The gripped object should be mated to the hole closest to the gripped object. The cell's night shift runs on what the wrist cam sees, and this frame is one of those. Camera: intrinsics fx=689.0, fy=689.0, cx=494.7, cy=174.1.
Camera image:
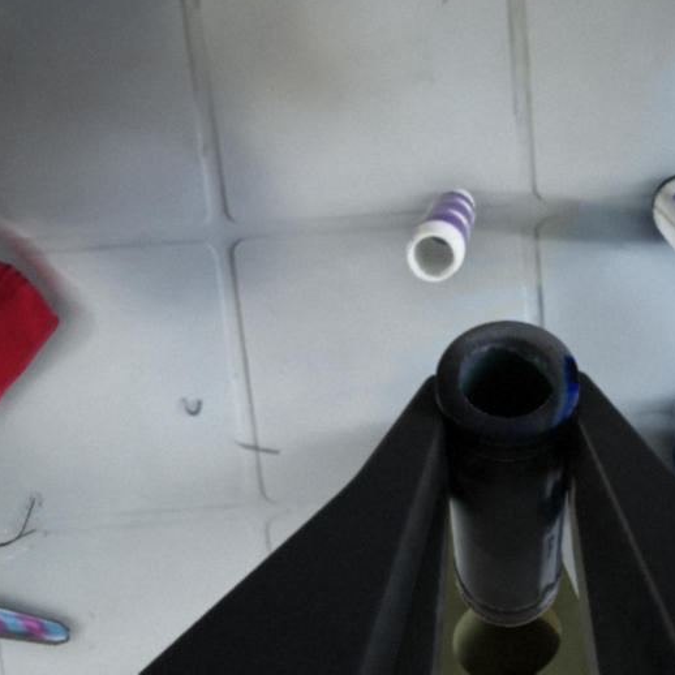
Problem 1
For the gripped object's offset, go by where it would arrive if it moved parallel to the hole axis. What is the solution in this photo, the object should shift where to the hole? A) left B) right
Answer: A
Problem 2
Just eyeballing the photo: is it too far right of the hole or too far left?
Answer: It's too far right.
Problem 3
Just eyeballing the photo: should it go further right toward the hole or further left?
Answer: It should go further left.
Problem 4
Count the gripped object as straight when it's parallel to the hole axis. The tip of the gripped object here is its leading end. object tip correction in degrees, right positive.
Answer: 2.9
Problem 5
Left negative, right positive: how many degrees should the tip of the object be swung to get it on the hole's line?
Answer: 2.9°
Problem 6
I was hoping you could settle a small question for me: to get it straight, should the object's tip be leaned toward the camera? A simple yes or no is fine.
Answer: Yes
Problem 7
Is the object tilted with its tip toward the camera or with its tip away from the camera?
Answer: It's tilted 27.7° with its tip away from the camera.
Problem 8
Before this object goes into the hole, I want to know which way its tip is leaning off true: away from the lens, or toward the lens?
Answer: Away from the lens
